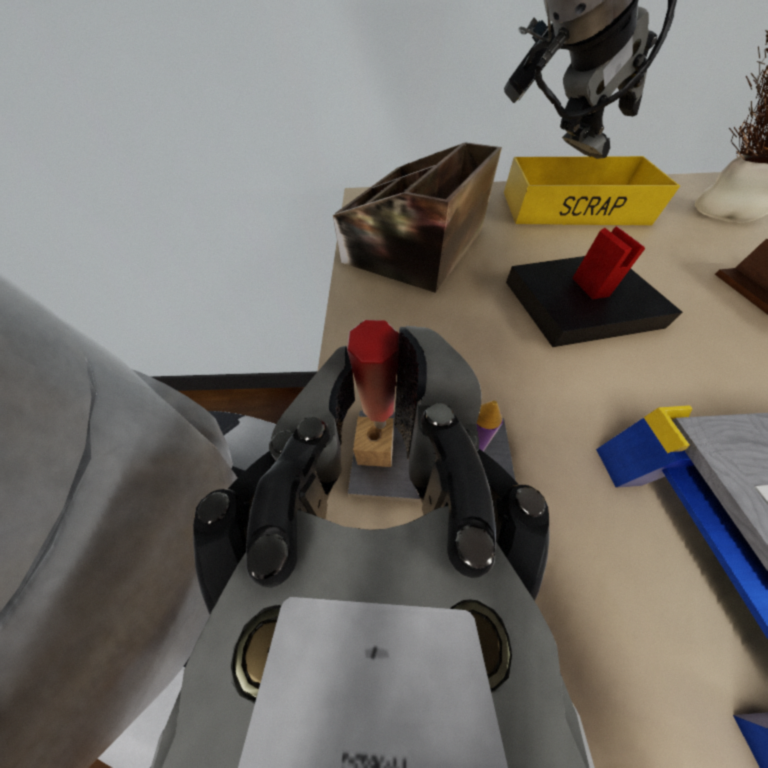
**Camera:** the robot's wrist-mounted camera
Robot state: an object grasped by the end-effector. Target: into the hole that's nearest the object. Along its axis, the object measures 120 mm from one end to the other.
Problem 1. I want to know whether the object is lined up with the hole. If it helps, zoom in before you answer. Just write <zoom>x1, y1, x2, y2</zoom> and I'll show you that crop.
<zoom>330, 370, 430, 470</zoom>
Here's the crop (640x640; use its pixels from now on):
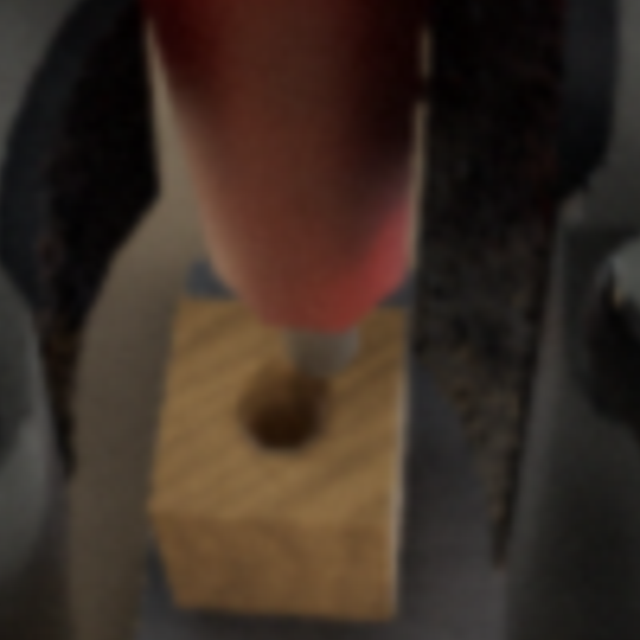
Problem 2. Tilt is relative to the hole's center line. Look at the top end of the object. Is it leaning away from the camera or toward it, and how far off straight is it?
Toward the camera, 13 degrees
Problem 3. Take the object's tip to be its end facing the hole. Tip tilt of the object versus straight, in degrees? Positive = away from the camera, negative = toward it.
+13°
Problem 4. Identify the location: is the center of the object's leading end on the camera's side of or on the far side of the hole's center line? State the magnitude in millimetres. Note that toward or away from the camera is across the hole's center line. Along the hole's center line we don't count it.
Camera's side, 3.2 mm
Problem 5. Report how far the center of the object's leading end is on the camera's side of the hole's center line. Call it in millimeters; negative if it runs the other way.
+3.2
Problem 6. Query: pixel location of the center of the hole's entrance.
[280, 406]
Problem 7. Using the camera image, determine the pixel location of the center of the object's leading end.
[320, 342]
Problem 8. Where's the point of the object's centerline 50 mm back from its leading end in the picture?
[309, 207]
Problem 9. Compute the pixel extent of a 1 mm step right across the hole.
7.9
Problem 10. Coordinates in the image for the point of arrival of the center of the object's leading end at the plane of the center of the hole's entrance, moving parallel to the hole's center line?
[327, 424]
